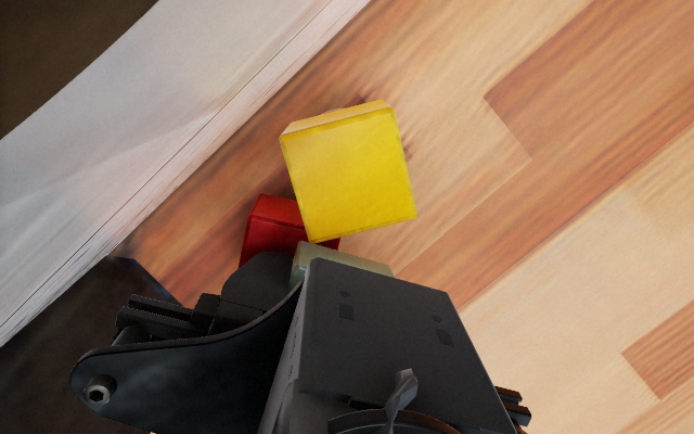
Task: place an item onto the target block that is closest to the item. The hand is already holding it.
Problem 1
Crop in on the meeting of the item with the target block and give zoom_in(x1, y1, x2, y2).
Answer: zoom_in(180, 94, 520, 434)
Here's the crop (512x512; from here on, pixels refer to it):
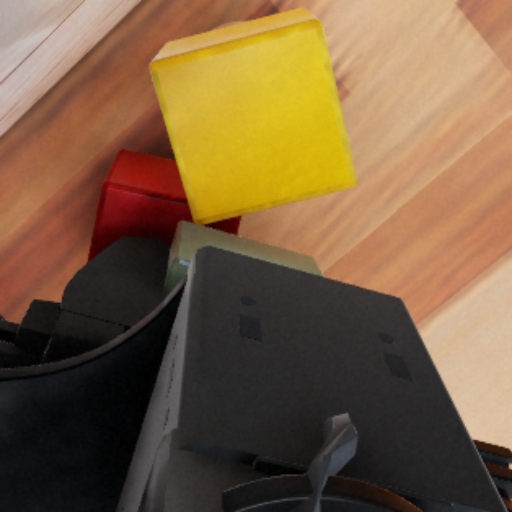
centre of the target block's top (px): x=159, y=261
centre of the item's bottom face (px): x=227, y=303
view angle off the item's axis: 19°
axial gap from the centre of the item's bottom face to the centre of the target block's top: 8 mm
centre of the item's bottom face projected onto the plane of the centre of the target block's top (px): x=227, y=287
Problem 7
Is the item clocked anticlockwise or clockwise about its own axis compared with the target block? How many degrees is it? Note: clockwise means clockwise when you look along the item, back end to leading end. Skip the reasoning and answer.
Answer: clockwise, 4°
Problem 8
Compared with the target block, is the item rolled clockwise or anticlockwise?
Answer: clockwise
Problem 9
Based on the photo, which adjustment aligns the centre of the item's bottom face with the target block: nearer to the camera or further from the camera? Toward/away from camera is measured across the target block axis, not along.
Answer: nearer
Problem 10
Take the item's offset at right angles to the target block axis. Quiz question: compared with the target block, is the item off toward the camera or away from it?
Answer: Away from it
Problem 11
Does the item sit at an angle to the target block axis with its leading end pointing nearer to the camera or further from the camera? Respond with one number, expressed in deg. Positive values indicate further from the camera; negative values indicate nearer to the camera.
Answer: 6
